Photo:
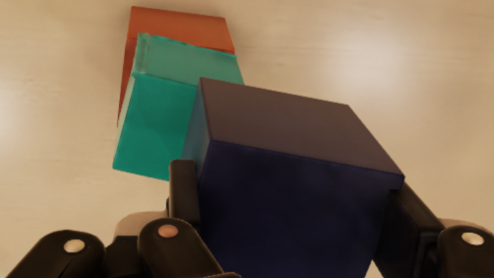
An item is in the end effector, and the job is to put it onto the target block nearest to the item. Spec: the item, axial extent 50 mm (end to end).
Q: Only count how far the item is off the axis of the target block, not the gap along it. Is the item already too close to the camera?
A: Yes
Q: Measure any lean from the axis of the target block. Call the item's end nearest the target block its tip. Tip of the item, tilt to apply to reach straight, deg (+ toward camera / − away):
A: 5°
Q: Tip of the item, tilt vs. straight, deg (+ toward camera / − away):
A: -5°
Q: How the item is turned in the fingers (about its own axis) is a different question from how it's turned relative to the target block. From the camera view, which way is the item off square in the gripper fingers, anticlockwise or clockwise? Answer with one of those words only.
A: clockwise
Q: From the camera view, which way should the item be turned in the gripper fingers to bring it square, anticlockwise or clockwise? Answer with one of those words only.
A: anticlockwise
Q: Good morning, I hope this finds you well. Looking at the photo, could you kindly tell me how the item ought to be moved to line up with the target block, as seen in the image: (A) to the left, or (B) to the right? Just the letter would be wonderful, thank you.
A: A
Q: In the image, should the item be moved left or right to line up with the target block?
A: Left
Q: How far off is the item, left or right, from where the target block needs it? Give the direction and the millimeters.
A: 26.8 mm right
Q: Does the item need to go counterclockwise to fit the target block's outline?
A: No
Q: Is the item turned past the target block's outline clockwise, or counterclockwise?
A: counterclockwise
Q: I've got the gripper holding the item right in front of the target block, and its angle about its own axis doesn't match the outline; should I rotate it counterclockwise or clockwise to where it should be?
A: Rotate it 3° clockwise.
